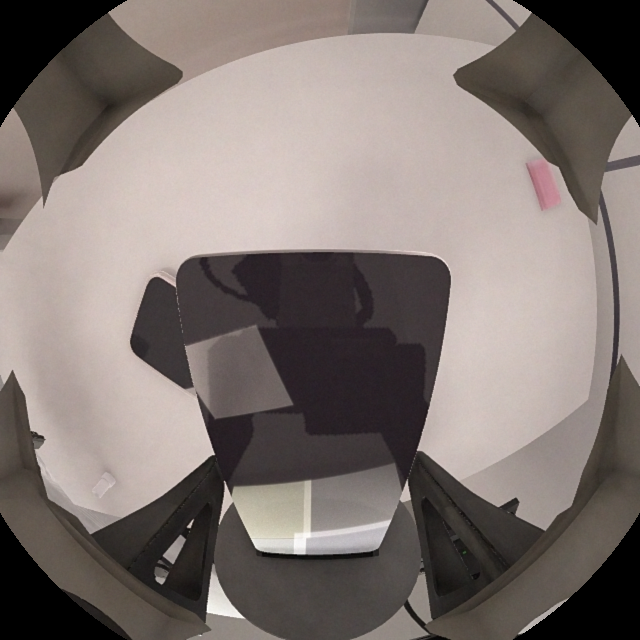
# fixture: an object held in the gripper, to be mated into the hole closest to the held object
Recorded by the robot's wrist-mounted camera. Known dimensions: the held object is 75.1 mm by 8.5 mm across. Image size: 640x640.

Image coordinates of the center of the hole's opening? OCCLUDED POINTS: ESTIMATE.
(317, 552)

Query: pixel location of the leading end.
(317, 549)

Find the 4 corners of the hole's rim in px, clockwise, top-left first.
(257, 540), (377, 540), (379, 555), (255, 555)

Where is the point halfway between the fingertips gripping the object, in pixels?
(315, 469)

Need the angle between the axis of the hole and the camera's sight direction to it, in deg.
4 deg

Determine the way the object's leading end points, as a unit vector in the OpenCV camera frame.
[0.00, 0.95, 0.31]

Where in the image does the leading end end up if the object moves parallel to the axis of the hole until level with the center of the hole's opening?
(317, 549)

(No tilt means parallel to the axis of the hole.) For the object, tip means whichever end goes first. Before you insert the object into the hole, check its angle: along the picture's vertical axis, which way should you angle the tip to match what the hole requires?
Up

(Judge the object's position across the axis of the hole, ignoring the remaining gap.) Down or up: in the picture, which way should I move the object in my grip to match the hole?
down

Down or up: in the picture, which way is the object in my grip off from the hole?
up

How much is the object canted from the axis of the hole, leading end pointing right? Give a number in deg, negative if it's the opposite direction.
1

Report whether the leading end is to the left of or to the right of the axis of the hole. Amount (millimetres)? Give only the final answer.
Left, 0.1 mm

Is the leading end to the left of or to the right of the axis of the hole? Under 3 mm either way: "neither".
neither
